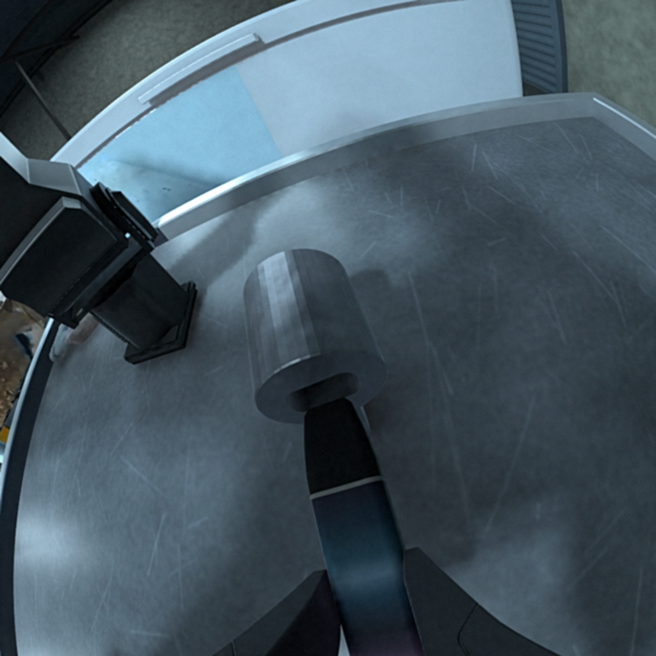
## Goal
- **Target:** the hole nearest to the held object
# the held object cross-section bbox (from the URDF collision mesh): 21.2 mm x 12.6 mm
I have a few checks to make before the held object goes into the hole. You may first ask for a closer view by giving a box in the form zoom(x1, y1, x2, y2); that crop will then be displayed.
zoom(70, 296, 430, 656)
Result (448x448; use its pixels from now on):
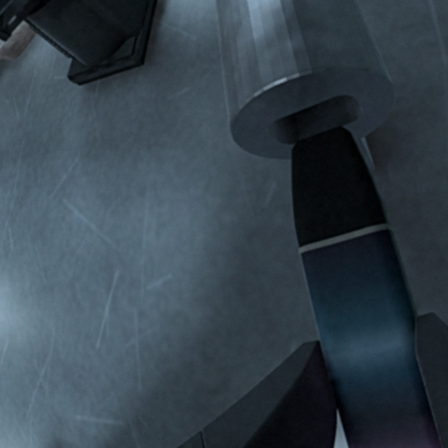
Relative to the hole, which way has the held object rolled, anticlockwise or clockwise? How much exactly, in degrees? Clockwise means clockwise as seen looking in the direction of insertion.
0°
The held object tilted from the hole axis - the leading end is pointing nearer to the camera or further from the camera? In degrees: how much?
nearer, 2°
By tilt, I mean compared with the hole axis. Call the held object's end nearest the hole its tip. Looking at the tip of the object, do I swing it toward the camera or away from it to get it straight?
Away
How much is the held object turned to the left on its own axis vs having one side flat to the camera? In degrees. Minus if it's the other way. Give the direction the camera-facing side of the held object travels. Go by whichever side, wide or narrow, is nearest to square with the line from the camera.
14
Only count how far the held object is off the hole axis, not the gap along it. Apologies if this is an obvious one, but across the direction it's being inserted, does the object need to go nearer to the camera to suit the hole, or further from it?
further
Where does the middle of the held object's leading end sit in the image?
(320, 136)
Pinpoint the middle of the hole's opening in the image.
(315, 121)
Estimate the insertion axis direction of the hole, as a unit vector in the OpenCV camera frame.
[-0.24, -0.74, 0.63]
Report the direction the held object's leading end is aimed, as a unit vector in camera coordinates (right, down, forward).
[-0.22, -0.77, 0.60]
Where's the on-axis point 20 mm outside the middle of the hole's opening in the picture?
(334, 190)
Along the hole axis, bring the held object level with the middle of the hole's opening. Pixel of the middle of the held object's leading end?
(314, 115)
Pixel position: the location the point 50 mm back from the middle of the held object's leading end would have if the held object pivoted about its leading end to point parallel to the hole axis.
(376, 334)
